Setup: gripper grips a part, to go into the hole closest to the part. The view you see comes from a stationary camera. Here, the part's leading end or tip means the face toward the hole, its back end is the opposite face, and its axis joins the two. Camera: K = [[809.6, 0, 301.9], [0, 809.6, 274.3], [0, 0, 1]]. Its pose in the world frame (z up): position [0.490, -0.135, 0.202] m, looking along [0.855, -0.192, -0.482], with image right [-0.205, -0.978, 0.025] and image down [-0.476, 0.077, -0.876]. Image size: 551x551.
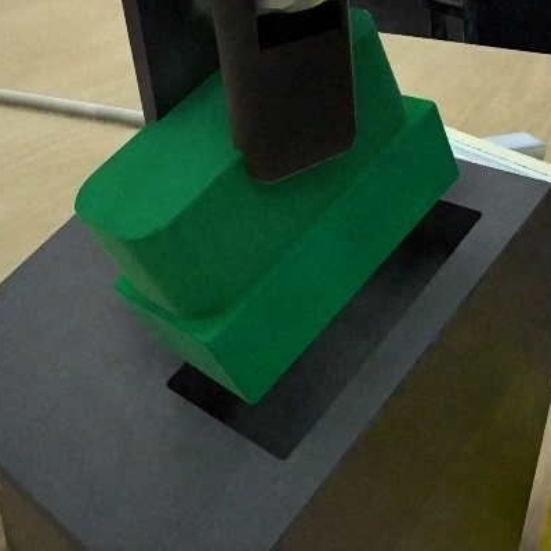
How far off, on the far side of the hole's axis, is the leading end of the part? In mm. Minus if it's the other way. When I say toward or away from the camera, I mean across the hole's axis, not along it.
3
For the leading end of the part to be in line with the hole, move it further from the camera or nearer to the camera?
Nearer
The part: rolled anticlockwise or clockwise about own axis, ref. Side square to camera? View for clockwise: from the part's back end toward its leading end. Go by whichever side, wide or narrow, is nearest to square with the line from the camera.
Anticlockwise
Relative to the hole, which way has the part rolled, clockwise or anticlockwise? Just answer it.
Clockwise
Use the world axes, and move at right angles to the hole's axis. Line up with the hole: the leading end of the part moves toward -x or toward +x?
-x
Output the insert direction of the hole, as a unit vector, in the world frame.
[0.21, -0.40, -0.89]
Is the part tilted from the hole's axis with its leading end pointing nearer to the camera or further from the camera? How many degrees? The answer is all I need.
Nearer, 2°
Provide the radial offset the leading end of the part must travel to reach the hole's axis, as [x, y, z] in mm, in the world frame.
[-2.7, 0.3, -0.8]
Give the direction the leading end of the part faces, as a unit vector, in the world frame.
[0.17, -0.45, -0.88]
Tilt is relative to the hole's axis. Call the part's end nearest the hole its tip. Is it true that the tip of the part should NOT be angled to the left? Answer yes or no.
no
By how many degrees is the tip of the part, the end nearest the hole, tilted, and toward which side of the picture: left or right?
3° to the right
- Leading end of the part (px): [309, 258]
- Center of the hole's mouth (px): [325, 298]
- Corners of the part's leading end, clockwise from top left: [353, 142], [462, 173], [253, 407], [158, 342]
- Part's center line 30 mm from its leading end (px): [246, 146]
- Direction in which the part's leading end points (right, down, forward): [0.38, 0.65, 0.66]
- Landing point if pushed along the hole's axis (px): [324, 288]
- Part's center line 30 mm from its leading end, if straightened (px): [255, 145]
